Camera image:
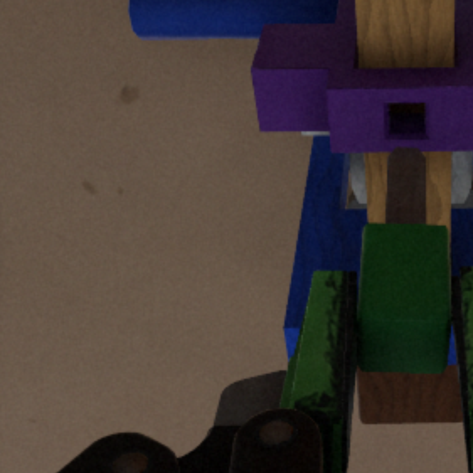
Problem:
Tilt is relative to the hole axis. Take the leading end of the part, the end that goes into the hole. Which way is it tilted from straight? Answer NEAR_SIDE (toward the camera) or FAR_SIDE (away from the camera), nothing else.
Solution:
NEAR_SIDE
